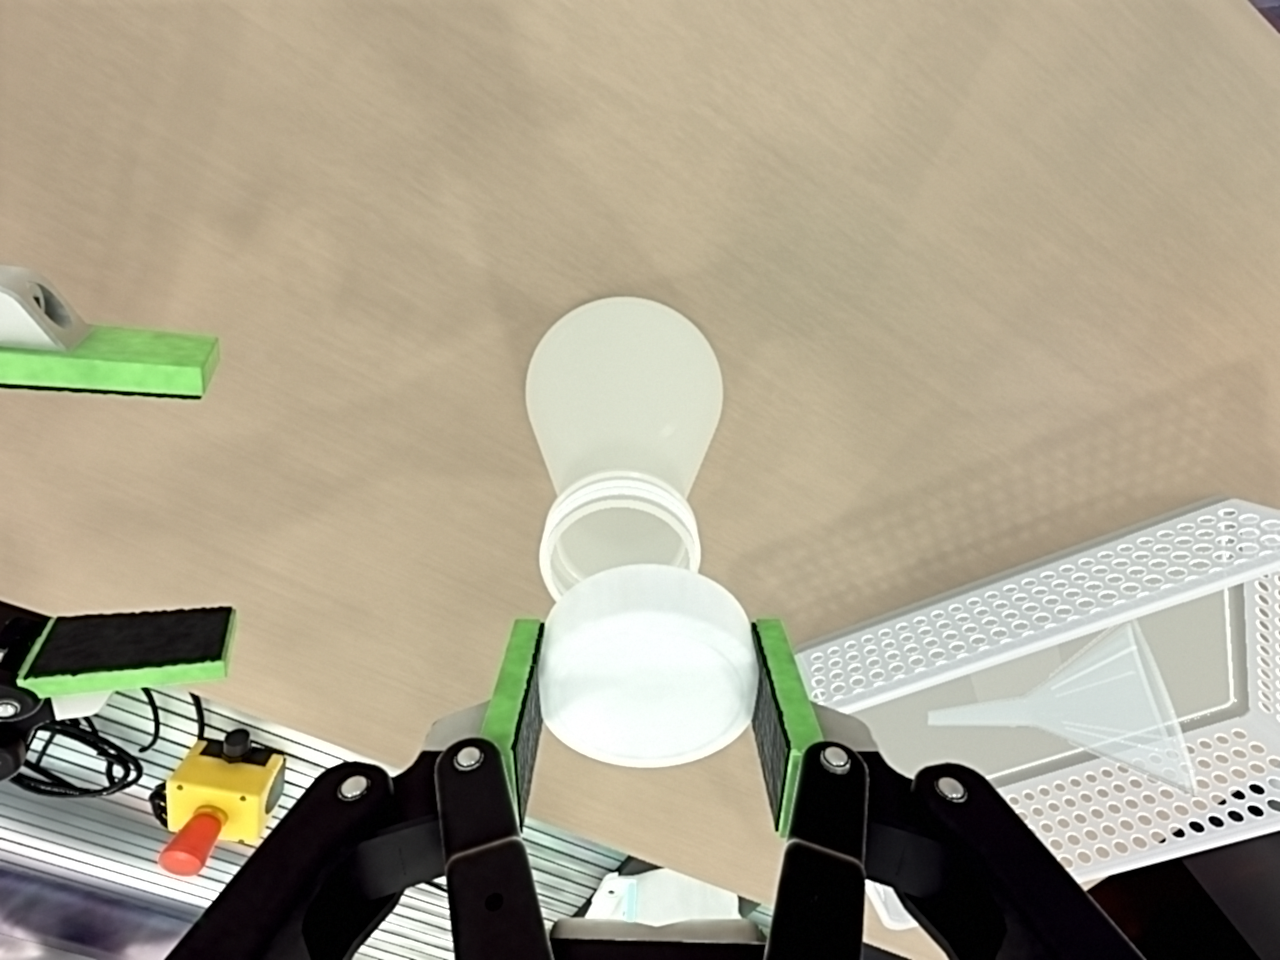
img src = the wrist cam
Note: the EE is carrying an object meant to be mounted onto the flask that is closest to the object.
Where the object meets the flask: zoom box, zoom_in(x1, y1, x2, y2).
zoom_in(430, 420, 820, 810)
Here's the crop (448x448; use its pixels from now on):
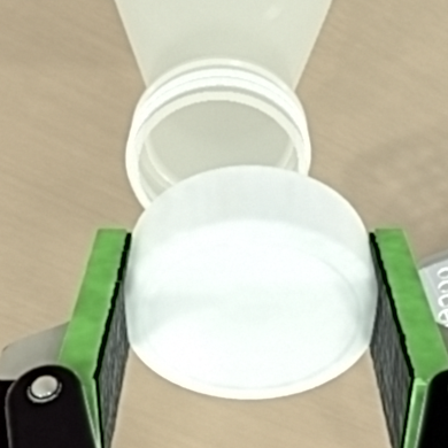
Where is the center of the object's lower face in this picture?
(249, 255)
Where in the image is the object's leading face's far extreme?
(248, 333)
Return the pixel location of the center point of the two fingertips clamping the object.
(249, 263)
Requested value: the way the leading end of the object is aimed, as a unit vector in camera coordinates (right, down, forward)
[0.00, -0.52, 0.85]
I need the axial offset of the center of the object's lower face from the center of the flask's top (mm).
23.3 mm
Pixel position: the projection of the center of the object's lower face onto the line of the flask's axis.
(218, 230)
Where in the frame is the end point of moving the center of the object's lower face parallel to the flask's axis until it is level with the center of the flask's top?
(247, 194)
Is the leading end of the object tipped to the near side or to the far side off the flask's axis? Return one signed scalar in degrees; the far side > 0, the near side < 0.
-5
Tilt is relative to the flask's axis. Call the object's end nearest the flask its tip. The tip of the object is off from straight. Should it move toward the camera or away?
away
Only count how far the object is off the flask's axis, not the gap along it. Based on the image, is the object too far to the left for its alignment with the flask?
No
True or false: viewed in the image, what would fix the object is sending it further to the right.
False
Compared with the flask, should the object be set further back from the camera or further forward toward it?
Further forward
